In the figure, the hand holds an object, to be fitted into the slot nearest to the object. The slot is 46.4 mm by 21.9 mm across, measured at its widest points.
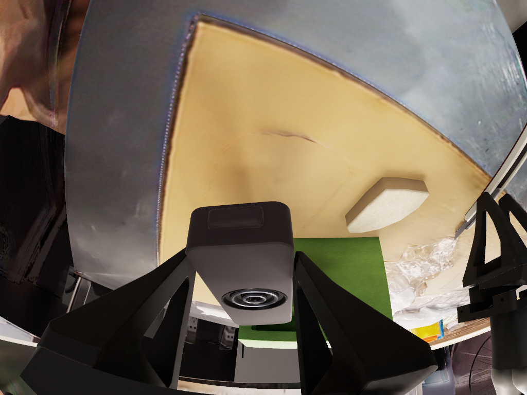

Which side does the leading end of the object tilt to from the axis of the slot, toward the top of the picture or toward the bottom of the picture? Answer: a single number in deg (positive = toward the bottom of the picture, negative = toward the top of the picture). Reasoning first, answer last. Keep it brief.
Leading end at (263, 313)
50 mm back along its center line: (256, 293)
If it were straight, that would be at (257, 294)
The difference has a component of 1.5 px toward the top of the picture
At about 1.46 px/mm, that's 1.5 / 1.46 = 1.0 mm
Its back end leans asin(1.0 / 50) = 1° that way, so its leading end points toward the bottom of the picture
Final answer: 1
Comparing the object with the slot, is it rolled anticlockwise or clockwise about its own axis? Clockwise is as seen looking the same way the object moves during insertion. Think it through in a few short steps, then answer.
Across its leading end, its midline runs from (240, 314) to (286, 312)
Matched to the slot, that would run from (240, 312) to (286, 314)
So it's rolled about 6° anticlockwise
Final answer: anticlockwise
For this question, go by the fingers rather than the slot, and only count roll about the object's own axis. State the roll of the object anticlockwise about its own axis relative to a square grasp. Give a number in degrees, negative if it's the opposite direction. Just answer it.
3
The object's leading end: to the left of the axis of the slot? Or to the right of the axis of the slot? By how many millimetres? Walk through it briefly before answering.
Leading end at (263, 313), slot at (280, 318)
Gap along the axis ≈ 3.7 mm
Pushed straight in, it lands at (263, 314)
Its miss has a component of 16.4 px to the left
Scale that way ≈ 1.22 px/mm
Offset = 16.4 / 1.22 = 13.4 mm
Final answer: 13.4 mm left
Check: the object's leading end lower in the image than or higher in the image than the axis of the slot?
higher
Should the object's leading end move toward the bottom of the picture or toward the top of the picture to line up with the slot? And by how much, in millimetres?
3.9 mm down
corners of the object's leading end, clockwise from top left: (240, 303), (285, 300), (287, 323), (240, 326)
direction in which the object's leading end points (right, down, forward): [0.09, 0.66, 0.74]
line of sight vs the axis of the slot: 13 degrees
